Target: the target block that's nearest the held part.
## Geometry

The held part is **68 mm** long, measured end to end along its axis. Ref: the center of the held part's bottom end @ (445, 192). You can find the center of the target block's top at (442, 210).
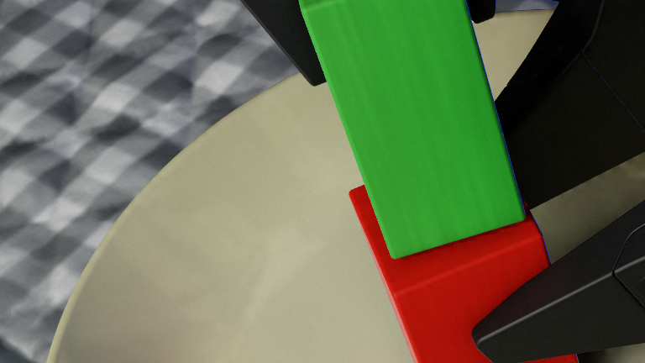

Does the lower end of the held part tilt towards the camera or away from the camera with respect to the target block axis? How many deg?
0.0°
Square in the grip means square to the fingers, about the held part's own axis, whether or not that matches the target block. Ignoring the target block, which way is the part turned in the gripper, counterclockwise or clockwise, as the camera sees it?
It's turned clockwise in the gripper.
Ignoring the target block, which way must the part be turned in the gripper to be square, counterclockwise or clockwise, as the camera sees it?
It must be turned counterclockwise in the gripper.
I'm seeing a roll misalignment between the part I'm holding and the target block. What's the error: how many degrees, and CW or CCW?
7.1° CW
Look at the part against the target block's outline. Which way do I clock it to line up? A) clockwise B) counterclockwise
B
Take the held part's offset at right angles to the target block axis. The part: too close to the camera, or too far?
Too far
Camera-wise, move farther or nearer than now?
Nearer
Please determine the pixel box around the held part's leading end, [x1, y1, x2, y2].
[367, 125, 527, 262]
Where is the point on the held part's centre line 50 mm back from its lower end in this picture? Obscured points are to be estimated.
(387, 11)
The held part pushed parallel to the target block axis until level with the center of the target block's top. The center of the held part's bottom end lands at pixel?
(446, 196)
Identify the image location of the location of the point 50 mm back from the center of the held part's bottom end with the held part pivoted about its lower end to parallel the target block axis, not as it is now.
(388, 11)
